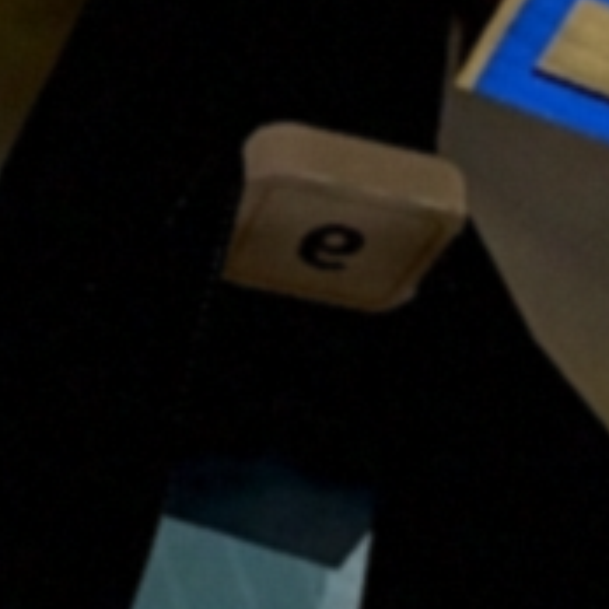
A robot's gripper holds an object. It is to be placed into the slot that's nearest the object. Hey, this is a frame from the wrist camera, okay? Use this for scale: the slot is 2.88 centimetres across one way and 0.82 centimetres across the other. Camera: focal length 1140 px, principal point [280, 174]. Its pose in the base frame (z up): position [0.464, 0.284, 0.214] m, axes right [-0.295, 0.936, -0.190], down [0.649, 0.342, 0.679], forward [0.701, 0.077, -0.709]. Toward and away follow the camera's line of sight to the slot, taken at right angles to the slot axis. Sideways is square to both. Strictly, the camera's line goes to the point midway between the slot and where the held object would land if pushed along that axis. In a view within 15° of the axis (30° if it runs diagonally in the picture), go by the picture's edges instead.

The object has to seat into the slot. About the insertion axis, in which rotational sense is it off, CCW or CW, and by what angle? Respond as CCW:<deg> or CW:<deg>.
CCW:8
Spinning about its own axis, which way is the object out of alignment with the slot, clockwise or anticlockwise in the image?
It's out anticlockwise.
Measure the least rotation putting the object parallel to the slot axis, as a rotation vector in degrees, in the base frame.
[0, -8, 1]
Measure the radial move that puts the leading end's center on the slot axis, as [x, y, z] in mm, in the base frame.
[0.0, -2.3, 1.6]
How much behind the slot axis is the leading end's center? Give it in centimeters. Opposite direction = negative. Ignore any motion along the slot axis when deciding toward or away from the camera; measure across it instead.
0.19
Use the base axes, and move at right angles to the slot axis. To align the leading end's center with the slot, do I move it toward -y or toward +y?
-y
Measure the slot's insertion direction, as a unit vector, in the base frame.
[1.00, 0.00, 0.00]
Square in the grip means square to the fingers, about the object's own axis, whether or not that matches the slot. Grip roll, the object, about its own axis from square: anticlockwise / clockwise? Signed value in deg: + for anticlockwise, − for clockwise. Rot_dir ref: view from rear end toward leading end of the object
6
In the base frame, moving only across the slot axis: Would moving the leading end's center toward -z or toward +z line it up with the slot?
+z
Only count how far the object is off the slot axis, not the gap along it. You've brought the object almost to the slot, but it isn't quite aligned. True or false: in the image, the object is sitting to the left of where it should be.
False
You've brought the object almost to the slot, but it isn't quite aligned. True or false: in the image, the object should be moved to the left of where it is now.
True
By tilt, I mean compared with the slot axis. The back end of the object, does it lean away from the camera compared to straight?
No
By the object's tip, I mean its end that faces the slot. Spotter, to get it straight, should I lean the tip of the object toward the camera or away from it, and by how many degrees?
Toward the camera, 8°
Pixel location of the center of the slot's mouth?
[279, 285]
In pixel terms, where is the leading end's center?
[300, 275]
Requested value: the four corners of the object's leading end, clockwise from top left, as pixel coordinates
[217, 234], [384, 270], [383, 316], [211, 280]
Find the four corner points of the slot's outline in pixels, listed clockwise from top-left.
[187, 230], [379, 296], [372, 342], [173, 274]
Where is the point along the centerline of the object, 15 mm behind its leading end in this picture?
[334, 219]
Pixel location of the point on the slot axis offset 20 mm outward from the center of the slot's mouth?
[326, 193]
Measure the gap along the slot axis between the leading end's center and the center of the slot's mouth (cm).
0.17
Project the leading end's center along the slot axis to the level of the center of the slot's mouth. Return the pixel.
[296, 282]
